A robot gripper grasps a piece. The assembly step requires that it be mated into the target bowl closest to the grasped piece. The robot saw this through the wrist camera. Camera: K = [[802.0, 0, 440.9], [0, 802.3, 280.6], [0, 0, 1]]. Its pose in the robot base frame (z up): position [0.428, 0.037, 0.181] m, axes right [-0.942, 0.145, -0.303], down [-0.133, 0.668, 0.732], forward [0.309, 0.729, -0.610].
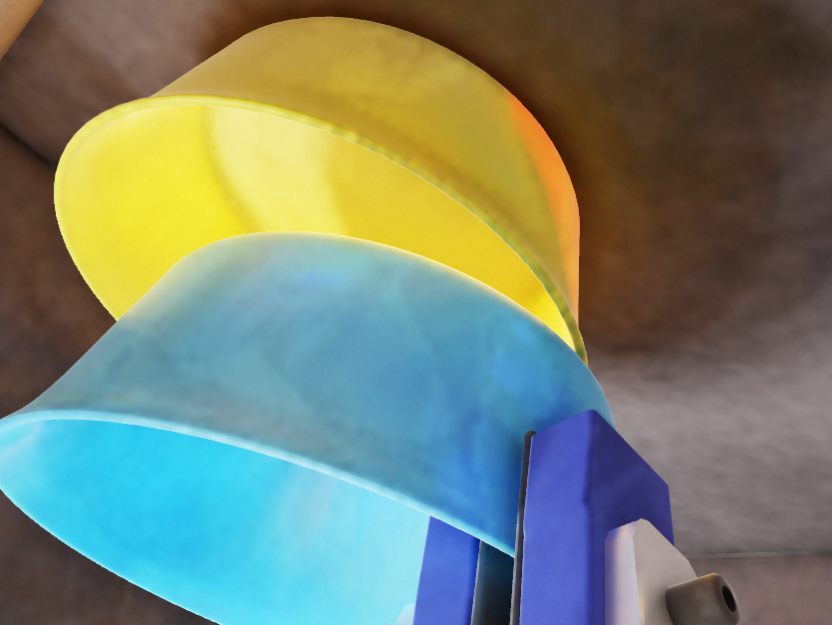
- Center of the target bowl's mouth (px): (311, 325)
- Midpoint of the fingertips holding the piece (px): (548, 481)
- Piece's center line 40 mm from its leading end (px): (315, 563)
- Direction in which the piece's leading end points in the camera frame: [0.27, -0.76, 0.59]
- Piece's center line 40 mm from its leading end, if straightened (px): (307, 558)
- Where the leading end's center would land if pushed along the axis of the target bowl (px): (391, 361)
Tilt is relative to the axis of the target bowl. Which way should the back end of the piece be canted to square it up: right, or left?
It should be canted left.
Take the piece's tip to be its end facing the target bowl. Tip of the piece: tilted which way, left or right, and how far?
2.5° to the left
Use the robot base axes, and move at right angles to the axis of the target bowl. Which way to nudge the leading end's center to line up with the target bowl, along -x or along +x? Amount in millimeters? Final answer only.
+x, 16.7 mm
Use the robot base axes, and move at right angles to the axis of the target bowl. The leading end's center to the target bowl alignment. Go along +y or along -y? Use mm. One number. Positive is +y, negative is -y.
-8.2
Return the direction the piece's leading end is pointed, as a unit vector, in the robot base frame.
[0.03, -0.04, -1.00]
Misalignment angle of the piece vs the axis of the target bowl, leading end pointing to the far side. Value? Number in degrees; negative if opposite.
-1.4
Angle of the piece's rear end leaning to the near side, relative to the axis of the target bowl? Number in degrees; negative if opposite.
-1.4
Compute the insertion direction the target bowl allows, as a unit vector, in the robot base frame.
[0.00, 0.00, -1.00]
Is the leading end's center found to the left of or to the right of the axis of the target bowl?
Right
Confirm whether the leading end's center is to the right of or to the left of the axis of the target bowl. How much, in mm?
Right, 18.6 mm
